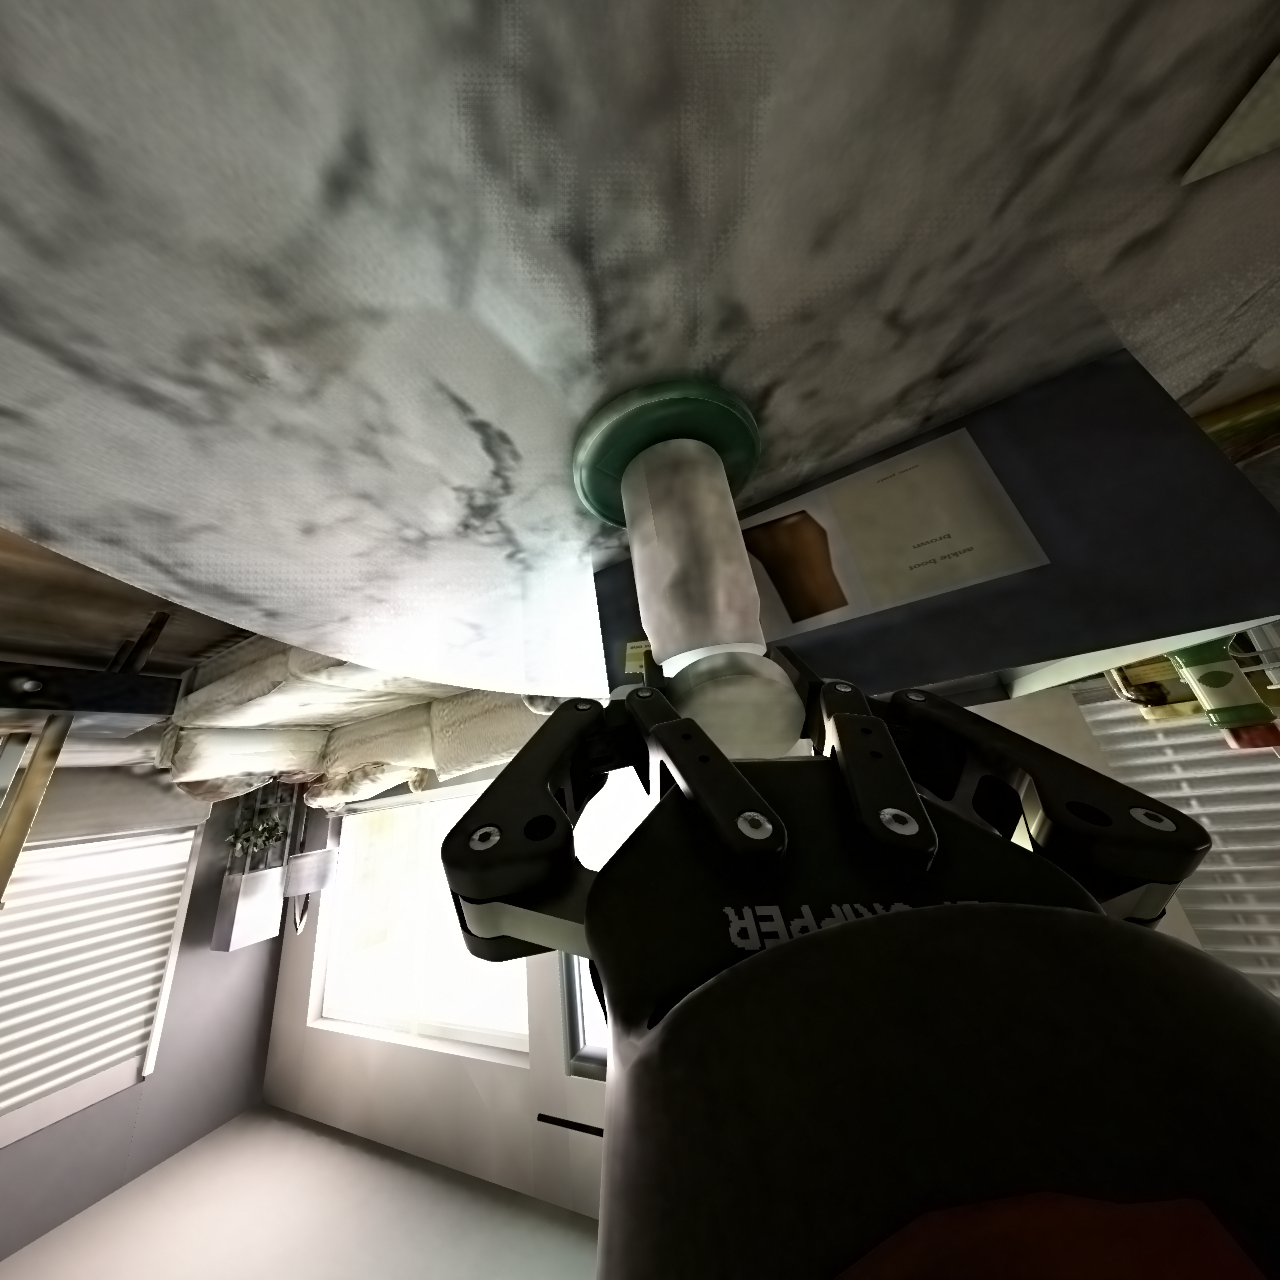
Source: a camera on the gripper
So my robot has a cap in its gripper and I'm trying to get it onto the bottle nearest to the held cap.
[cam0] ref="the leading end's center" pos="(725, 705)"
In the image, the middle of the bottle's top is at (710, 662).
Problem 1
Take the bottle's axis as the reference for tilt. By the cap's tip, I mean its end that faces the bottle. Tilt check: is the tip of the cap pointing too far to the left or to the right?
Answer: left
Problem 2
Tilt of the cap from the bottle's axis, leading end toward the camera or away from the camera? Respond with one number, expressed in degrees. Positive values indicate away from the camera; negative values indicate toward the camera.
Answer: 38
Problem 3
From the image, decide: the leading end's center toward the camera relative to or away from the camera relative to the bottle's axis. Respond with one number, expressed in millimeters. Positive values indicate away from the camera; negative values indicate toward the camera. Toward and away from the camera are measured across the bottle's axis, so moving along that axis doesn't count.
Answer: -0.4
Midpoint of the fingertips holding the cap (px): (713, 666)
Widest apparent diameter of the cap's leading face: 135 px
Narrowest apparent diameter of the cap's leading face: 97 px
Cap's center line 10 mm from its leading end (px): (731, 725)
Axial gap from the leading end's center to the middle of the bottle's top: 17.6 mm
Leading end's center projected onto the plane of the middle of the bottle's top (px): (716, 660)
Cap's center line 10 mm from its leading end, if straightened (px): (731, 732)
